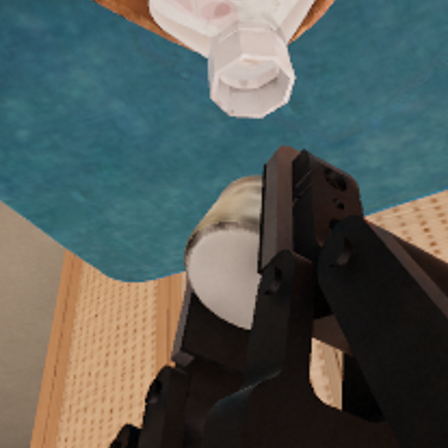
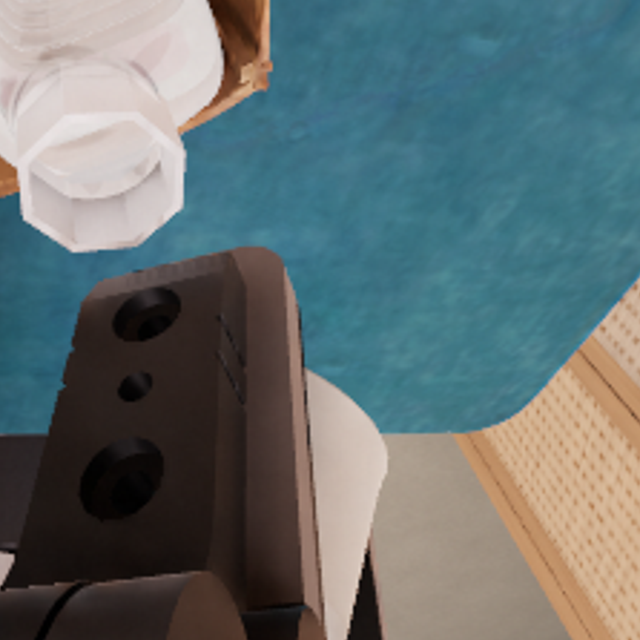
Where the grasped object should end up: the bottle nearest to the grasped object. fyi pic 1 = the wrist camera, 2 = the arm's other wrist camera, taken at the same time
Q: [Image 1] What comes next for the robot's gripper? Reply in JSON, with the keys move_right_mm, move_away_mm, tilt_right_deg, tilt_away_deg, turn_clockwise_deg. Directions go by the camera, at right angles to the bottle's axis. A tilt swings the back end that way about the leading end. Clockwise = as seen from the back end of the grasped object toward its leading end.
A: {"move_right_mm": 2.4, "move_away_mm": -16.8, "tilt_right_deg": 23, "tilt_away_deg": 25, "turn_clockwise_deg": 0}
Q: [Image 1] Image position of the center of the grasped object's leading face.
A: (269, 228)
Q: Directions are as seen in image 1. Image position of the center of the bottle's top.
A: (252, 87)
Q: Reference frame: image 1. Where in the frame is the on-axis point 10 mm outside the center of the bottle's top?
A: (256, 109)
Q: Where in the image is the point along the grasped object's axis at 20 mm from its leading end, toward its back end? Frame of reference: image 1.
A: (243, 276)
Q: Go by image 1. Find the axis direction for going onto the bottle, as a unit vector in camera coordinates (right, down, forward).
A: [-0.11, -0.66, 0.74]
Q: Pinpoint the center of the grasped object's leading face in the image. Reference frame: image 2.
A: (251, 425)
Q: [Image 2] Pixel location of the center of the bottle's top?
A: (102, 186)
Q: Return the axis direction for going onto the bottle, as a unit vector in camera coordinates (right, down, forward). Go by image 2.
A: [-0.20, -0.59, 0.78]
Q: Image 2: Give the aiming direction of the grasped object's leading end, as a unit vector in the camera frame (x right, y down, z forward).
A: [0.36, -0.66, 0.66]
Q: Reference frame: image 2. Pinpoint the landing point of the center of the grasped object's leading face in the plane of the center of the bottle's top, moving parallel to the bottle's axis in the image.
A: (189, 231)
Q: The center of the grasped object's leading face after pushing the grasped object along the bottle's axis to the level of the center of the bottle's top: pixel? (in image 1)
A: (252, 127)
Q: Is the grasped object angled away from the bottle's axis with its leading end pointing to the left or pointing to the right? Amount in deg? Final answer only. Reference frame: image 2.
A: right, 34 deg
